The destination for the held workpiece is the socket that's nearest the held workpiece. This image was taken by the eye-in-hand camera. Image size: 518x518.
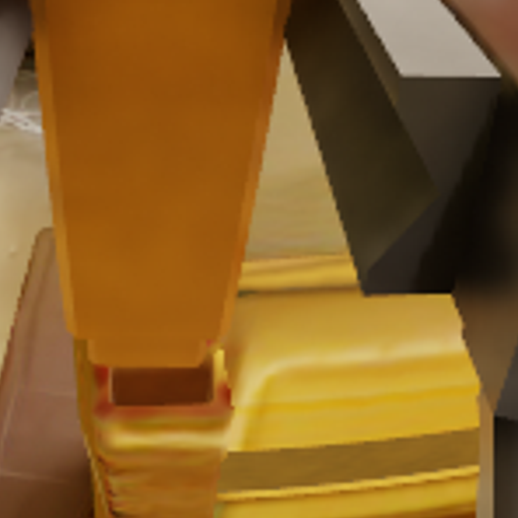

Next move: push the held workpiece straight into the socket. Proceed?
No. Swing the held workpiece's rear end 7° to the far side, pivoting on its leading end. Move the held workpiece 3.8 mm right and 6.6 mm to the far side. Then push it straight in.
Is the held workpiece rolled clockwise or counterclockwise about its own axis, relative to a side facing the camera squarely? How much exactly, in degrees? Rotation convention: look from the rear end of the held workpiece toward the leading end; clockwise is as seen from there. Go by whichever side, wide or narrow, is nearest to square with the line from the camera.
1° counterclockwise
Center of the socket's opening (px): (161,378)
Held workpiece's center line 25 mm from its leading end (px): (148,282)
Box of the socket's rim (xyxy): [109, 349, 216, 407]
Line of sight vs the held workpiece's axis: 27°
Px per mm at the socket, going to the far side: 3.2
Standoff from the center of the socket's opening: 30.1 mm
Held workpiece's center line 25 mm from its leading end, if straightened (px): (146,269)
